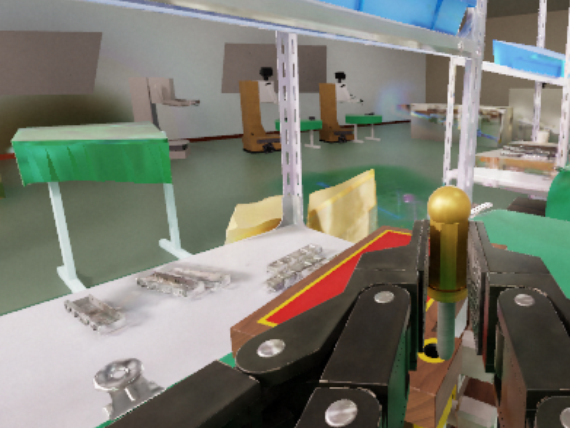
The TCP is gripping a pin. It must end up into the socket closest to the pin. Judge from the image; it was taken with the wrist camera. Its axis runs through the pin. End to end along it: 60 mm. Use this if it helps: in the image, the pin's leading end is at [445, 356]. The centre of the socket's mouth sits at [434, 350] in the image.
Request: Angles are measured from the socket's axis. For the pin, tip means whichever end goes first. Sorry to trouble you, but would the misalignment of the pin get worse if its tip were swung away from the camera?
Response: No
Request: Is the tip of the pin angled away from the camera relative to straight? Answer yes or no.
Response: no
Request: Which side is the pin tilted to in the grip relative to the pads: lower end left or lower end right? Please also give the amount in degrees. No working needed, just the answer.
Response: 0°
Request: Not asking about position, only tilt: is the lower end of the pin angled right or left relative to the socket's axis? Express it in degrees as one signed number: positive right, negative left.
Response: 0
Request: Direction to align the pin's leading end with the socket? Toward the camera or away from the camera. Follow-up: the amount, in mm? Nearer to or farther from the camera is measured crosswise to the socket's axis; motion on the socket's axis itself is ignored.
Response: 9.0 mm away
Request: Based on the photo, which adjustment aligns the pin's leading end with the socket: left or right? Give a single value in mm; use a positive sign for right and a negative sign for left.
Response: -4.0
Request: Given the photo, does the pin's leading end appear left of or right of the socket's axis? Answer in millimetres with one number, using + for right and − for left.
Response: 4.0
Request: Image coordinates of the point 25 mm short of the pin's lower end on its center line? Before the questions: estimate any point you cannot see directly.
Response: [447, 289]
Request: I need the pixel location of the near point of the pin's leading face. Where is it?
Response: [445, 362]
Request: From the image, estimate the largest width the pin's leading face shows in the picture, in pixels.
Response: 15
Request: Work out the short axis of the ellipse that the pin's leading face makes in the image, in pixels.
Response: 10
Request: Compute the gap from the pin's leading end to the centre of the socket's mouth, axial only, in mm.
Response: 4.6
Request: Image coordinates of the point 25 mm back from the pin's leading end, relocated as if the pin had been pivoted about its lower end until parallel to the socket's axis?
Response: [446, 290]
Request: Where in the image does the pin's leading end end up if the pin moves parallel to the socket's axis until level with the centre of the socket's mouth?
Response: [444, 368]
